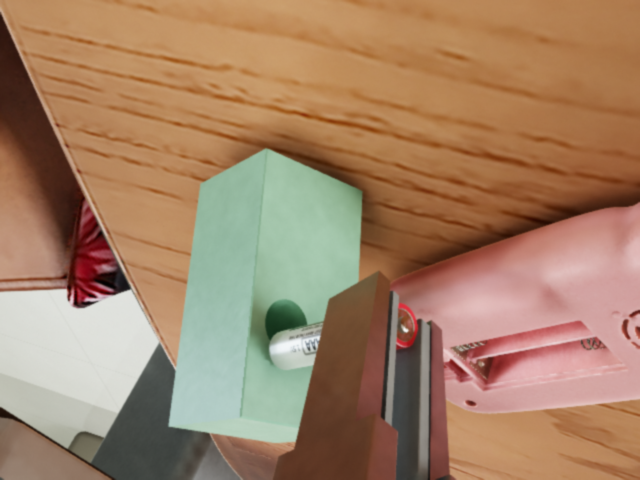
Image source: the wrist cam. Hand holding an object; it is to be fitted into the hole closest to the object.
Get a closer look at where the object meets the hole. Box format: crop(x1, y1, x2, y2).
crop(140, 280, 340, 480)
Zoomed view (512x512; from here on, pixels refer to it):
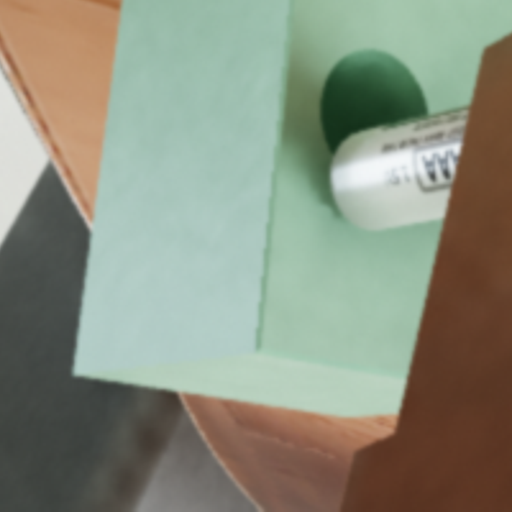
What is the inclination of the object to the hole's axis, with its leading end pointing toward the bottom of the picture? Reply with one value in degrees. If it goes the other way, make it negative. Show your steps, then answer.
Leading end at (367, 181)
10 mm back along its center line: (429, 167)
If it were straight, that would be at (428, 168)
The difference has a component of 0.1 px toward the top of the picture
At about 10.04 px/mm, that's 0.1 / 10.04 = 0.0 mm
Its tail end leans asin(0.0 / 10) = 0° that way
Answer: 0
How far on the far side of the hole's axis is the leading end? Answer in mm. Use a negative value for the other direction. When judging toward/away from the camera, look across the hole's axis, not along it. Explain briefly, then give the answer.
Leading end at (367, 181), hole at (376, 117)
Gap along the axis ≈ 1.3 mm
Pushed straight in, it lands at (359, 182)
Its miss has a component of 30.6 px nearer to the camera
Scale that way ≈ 7.34 px/mm
Offset = 30.6 / 7.34 = 4.2 mm
Answer: -4.2
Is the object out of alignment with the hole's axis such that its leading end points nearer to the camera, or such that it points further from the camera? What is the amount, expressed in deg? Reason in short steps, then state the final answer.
If it were straight, the object would be seen about 39° from end-on
It's seen about 40° from end-on
Its tail end leans 40 - 39 = 1° further from the camera, so its leading end points nearer to the camera
Answer: 1° nearer
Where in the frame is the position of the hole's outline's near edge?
(322, 129)
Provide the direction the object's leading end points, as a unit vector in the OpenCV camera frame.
[-0.66, 0.24, 0.71]
